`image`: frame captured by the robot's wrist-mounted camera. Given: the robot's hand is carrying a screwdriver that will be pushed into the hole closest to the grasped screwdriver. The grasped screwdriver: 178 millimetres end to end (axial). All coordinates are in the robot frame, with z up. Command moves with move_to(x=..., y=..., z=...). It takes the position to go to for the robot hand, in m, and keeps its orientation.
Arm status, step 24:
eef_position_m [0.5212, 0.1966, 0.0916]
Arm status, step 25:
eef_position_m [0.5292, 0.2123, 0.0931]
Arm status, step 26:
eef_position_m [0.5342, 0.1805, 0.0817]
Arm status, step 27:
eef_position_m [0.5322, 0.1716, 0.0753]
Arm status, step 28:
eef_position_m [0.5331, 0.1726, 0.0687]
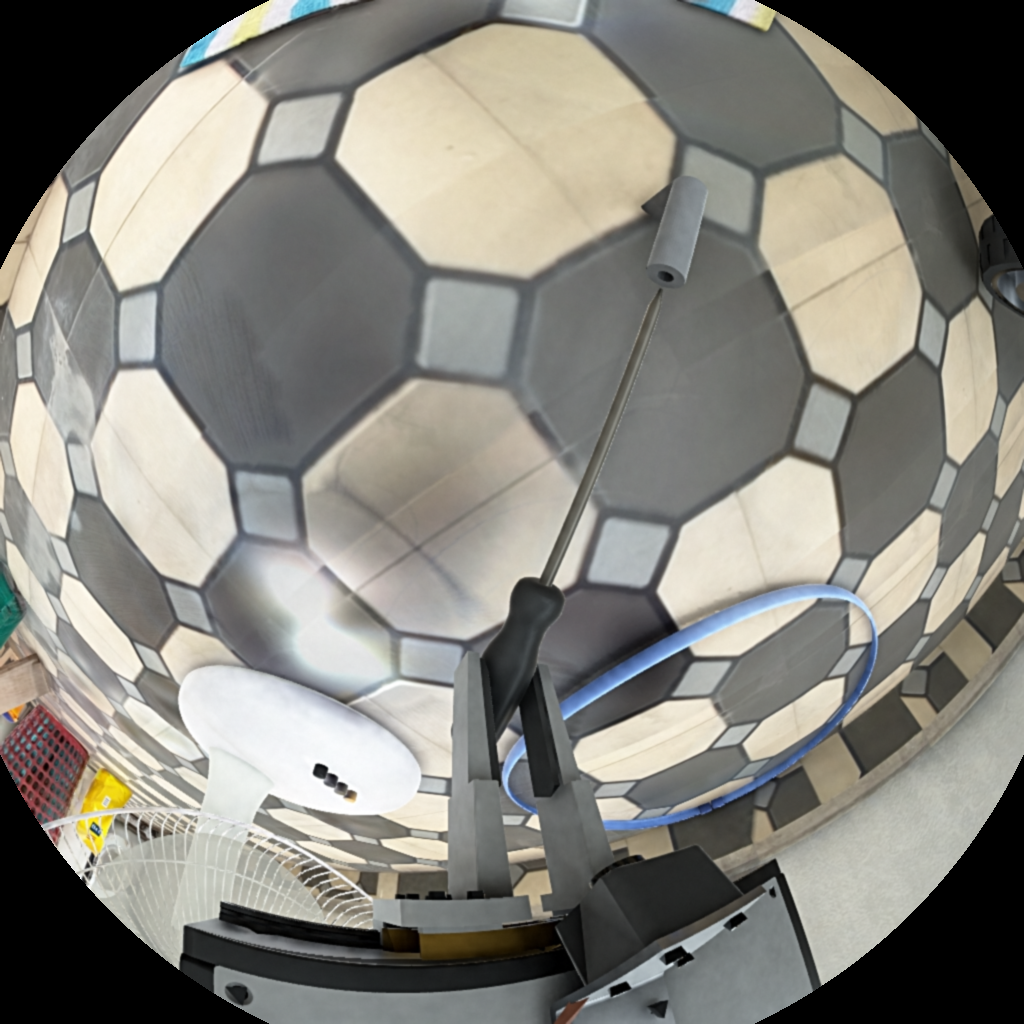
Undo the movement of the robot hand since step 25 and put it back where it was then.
move_to(x=0.5292, y=0.2123, z=0.0931)
